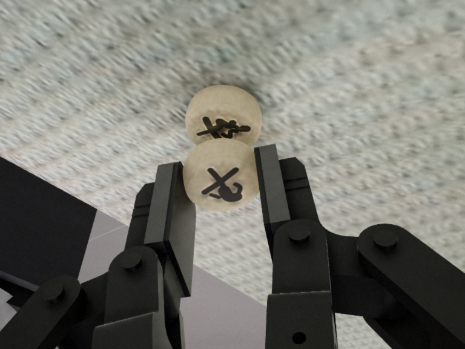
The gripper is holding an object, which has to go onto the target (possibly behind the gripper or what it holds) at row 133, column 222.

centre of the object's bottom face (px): [221, 163]
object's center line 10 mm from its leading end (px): [223, 186]
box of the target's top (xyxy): [186, 107, 258, 156]
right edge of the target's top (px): [259, 137]
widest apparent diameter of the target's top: 72 px
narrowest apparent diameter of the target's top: 49 px
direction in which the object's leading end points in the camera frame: [-0.06, -0.71, 0.70]
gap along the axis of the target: 8.0 mm
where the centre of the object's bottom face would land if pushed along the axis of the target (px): [223, 145]
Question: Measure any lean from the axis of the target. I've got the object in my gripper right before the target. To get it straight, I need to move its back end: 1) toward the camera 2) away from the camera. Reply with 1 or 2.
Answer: 2
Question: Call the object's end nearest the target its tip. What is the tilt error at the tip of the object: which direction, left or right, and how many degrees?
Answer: Left, 6.7°
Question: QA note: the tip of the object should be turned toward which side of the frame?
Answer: Right
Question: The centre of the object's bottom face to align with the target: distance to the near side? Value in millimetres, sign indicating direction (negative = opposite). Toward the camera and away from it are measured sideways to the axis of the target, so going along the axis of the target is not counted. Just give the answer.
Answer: 5.8
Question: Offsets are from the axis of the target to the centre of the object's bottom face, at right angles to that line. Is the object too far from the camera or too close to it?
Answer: Too far from the camera, by 5.8 mm.
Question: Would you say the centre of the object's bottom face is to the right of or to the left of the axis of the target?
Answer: right
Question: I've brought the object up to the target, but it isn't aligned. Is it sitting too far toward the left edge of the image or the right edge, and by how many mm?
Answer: The right edge, 0.8 mm
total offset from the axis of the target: 5.9 mm
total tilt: 10.5 degrees
